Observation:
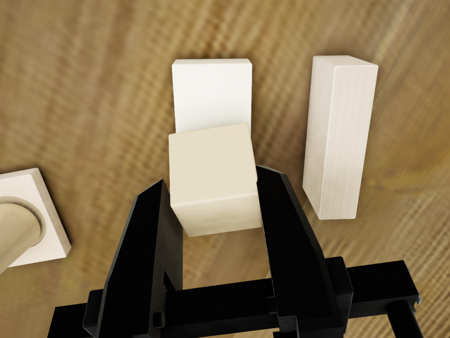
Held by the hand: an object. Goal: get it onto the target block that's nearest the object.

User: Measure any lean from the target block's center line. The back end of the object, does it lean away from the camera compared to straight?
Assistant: Yes
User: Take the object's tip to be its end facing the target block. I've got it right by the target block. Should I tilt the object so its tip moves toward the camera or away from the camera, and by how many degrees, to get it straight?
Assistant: Tip away from the camera, 35°
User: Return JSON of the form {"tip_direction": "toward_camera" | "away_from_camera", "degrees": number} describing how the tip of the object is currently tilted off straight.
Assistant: {"tip_direction": "toward_camera", "degrees": 35}
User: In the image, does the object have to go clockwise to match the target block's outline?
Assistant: Yes.
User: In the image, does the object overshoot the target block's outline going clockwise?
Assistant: No.
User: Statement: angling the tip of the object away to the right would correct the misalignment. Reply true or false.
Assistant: true
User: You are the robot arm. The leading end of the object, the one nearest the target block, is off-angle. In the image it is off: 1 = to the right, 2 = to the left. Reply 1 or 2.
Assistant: 2
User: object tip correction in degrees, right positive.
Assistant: 4
